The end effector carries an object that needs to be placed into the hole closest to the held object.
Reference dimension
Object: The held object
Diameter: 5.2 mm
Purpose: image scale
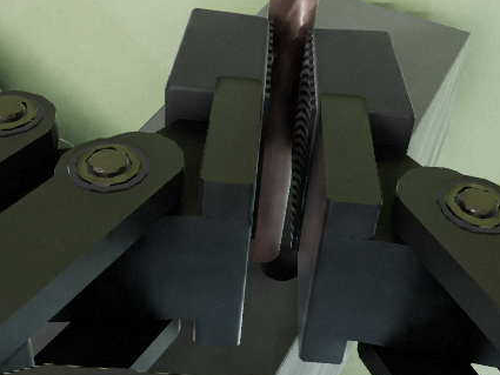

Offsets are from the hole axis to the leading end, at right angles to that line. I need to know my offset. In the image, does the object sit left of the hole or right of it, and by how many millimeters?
Left of it, 3.0 mm
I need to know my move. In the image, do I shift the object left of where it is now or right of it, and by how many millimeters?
Right of it, 3.0 mm
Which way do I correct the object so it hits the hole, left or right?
right
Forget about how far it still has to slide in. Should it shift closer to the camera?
Yes
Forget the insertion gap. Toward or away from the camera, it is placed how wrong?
Too far away from the camera
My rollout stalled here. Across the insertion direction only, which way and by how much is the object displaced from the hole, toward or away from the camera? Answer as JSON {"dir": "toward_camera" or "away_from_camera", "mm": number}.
{"dir": "away_from_camera", "mm": 0.9}
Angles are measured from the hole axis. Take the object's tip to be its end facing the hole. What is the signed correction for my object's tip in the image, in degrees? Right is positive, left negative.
6°
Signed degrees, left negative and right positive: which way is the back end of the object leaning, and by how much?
+6°
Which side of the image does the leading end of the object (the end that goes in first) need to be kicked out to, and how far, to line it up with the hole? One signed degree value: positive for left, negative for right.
-6°
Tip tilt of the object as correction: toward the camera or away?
As correction, the tip should be tilted 8° away from the camera.
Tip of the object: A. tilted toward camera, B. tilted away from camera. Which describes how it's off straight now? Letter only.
A
